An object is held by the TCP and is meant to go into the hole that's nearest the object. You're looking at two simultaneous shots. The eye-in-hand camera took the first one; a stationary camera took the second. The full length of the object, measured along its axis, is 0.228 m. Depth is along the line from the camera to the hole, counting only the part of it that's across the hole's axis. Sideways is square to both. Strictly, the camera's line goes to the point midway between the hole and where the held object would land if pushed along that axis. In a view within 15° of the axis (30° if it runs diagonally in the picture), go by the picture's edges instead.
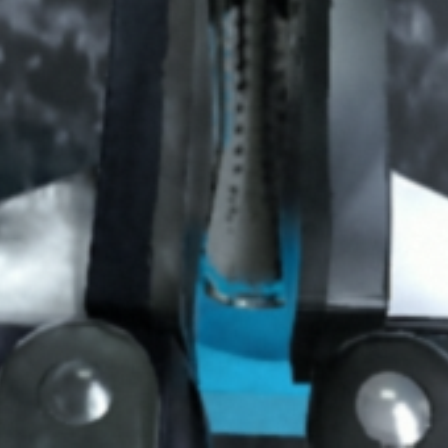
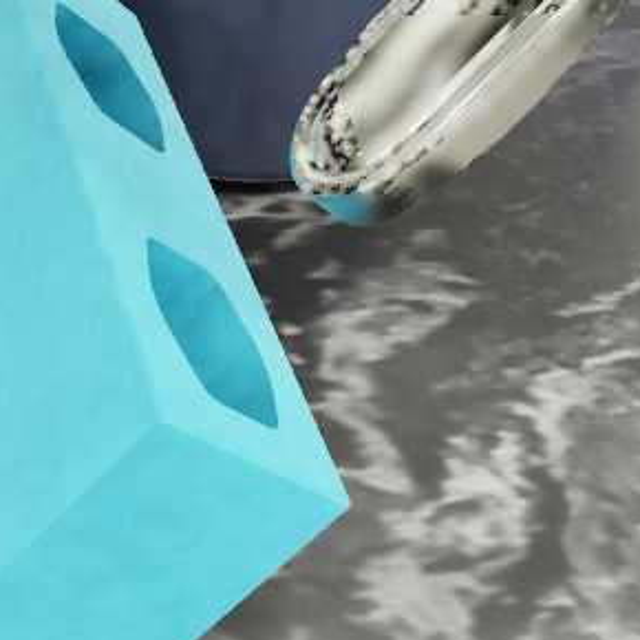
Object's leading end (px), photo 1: (255, 288)
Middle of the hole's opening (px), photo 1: (272, 314)
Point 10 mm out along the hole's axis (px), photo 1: (273, 295)
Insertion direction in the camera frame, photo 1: [0.02, 0.50, 0.87]
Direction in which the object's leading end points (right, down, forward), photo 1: [0.01, 0.51, 0.86]
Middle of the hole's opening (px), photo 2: (211, 331)
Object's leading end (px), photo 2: (312, 194)
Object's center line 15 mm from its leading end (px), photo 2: (417, 95)
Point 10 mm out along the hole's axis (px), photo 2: (275, 269)
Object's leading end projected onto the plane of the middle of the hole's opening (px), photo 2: (194, 309)
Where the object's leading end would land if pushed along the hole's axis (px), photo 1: (256, 323)

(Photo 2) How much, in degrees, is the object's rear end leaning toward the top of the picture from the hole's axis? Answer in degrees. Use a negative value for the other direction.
-1

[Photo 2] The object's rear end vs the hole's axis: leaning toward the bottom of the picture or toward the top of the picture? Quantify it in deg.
Down, 1°

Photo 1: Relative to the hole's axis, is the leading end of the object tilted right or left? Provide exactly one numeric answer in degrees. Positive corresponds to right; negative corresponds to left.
-1
